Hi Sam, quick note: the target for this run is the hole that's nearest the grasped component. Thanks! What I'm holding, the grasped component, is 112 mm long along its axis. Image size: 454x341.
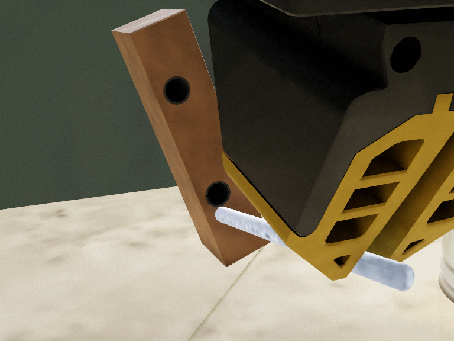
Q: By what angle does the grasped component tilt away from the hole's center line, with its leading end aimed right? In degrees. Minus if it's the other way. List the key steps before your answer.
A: Leading end at (221, 214)
50 mm back along its center line: (279, 234)
If it were straight, that would be at (281, 262)
The difference has a component of 0.9 px left
At about 2.76 px/mm, that's 0.9 / 2.76 = 0.3 mm
Its rear end leans asin(0.3 / 50) = 0° that way
So: 0
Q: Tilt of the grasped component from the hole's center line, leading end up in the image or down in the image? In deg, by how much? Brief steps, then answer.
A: Leading end at (221, 214)
50 mm back along its center line: (279, 234)
If it were straight, that would be at (281, 262)
The difference has a component of 26.9 px up in the image
At about 2.86 px/mm, that's 26.9 / 2.86 = 9.4 mm
Its rear end leans asin(9.4 / 50) = 11° that way, so its leading end points down in the image
So: Down, 11 deg
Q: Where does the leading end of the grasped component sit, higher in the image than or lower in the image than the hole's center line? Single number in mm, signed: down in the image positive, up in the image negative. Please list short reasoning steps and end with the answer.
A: Leading end at (221, 214), hole at (218, 193)
Gap along the axis ≈ 3.1 mm
Pushed straight in, it lands at (218, 211)
Its miss has a component of 17.8 px down in the image
Scale that way ≈ 2.34 px/mm
Offset = 17.8 / 2.34 = 7.6 mm
So: 7.6
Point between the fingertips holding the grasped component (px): (341, 260)
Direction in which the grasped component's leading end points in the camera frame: [-0.38, -0.06, 0.92]
